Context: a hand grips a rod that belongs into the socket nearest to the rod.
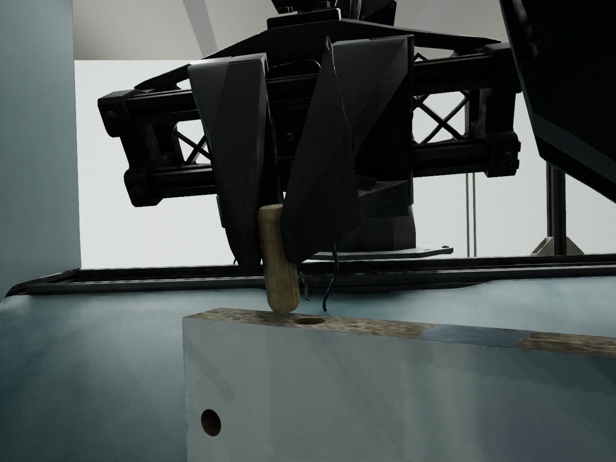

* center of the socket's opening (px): (309, 321)
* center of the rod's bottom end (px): (284, 308)
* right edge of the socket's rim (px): (325, 320)
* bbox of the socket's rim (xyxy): [292, 318, 325, 325]
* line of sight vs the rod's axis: 69°
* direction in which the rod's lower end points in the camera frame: [0.10, 0.97, 0.21]
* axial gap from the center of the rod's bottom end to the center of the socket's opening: 4 mm
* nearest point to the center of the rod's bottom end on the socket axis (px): (308, 306)
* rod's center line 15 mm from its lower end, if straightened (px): (283, 245)
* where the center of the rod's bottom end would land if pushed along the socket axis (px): (285, 324)
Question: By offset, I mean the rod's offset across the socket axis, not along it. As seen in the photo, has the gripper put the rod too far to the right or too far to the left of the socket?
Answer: It has put it too far to the left.
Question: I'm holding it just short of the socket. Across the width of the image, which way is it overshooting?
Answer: To the left.
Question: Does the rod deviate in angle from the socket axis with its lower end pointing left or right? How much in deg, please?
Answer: 5° right
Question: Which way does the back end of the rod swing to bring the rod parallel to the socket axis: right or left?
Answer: right
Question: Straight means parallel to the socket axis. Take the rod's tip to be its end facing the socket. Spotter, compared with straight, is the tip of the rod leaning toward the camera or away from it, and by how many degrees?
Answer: Away from the camera, 11°
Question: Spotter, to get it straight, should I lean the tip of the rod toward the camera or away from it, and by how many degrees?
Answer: Toward the camera, 11°
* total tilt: 12°
